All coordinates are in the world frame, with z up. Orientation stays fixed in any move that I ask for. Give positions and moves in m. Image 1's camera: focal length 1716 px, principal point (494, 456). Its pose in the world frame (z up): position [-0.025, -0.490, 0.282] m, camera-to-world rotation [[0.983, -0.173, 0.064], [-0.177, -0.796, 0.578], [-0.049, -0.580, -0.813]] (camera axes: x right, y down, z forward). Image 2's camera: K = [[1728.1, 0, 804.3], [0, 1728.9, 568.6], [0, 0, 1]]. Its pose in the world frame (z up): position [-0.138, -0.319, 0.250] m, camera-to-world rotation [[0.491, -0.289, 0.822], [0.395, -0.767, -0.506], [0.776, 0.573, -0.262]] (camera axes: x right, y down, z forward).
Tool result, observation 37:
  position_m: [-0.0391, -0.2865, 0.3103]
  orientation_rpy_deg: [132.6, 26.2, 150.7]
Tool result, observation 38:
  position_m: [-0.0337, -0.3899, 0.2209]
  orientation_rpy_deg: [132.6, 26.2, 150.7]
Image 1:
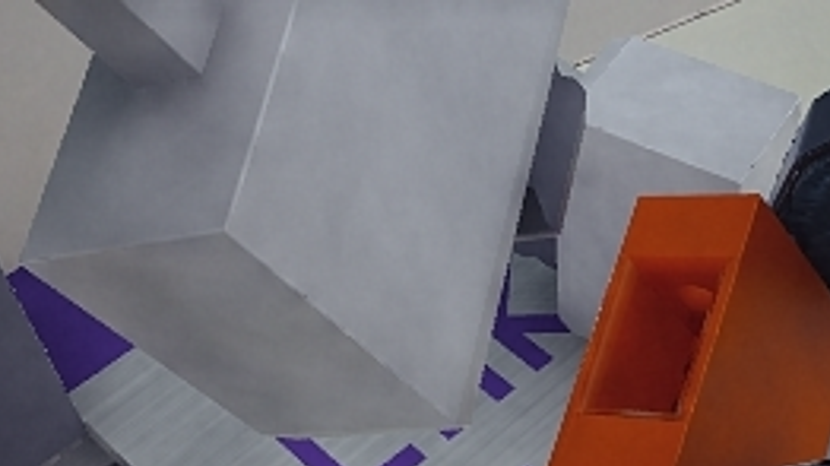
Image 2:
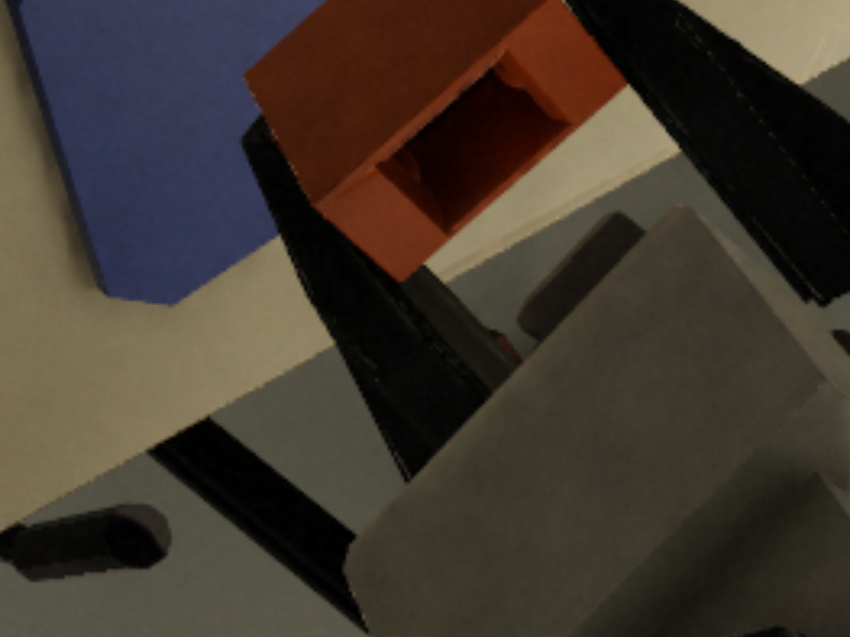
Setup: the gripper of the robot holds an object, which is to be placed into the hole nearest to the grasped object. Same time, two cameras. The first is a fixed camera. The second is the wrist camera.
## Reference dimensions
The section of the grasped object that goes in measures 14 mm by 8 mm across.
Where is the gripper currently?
[-0.0337, -0.3899, 0.2209]
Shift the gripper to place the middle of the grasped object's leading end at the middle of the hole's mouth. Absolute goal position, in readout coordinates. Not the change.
[-0.0241, -0.3903, 0.1987]
